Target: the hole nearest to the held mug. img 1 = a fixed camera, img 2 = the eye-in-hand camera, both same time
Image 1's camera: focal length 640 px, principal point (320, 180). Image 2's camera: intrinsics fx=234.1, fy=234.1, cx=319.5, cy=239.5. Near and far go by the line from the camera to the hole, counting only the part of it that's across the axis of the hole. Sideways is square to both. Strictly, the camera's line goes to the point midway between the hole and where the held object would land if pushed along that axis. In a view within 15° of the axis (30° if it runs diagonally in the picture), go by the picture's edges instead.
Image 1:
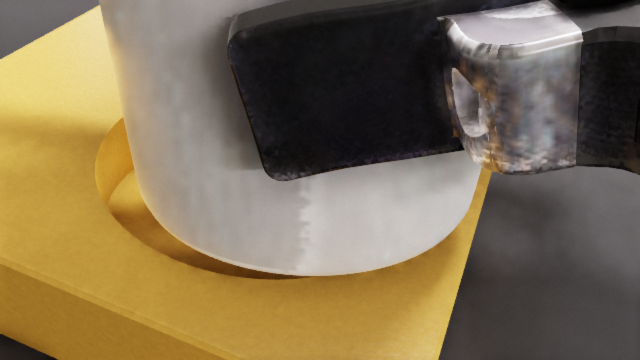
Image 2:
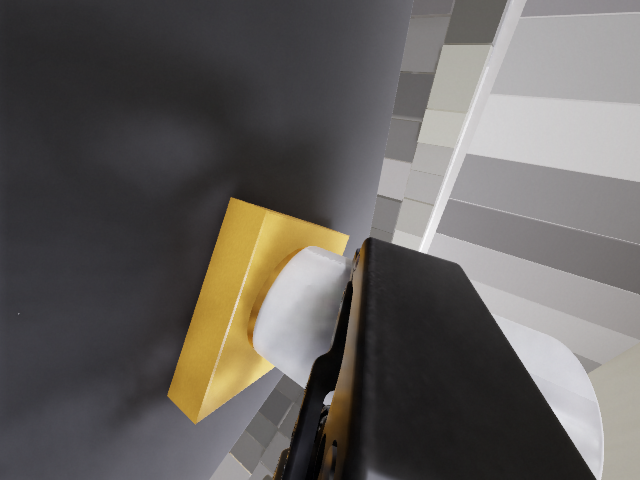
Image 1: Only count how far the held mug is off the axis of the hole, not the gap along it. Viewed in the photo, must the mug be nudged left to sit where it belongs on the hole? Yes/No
Yes
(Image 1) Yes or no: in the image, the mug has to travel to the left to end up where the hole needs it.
Yes
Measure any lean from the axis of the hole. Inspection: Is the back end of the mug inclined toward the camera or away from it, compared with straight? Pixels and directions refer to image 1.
The back end is inclined 5° away from the camera.
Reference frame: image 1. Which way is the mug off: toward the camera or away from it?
Toward the camera, 10.1 mm.
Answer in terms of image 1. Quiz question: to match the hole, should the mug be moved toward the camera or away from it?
Away from it
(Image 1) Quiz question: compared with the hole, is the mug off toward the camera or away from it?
Toward it
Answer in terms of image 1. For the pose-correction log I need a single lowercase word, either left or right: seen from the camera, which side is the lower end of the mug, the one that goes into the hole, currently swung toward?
right
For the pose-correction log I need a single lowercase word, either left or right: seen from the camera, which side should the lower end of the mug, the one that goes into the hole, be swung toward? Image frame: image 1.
left
